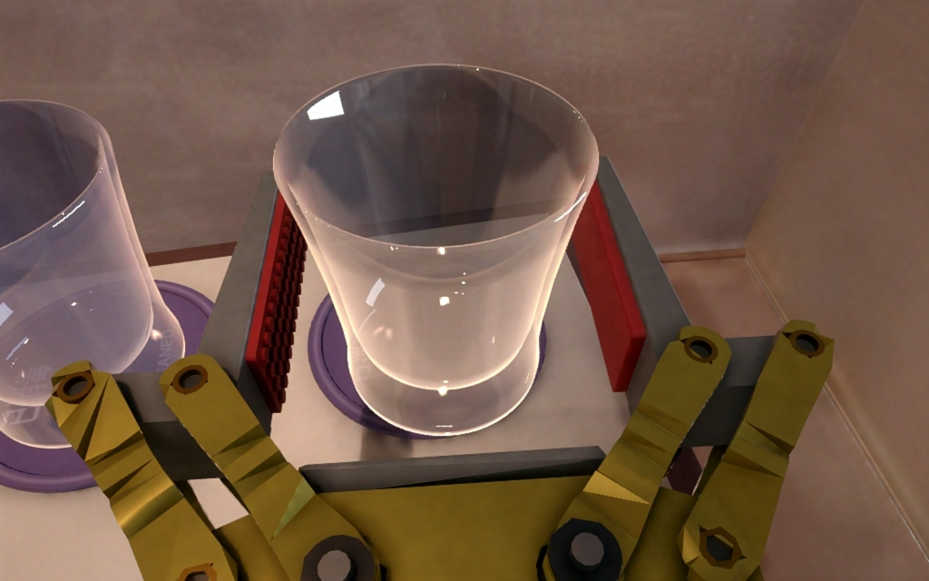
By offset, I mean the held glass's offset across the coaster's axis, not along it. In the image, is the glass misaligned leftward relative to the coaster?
No
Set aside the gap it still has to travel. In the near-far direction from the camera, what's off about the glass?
It's too near the camera.
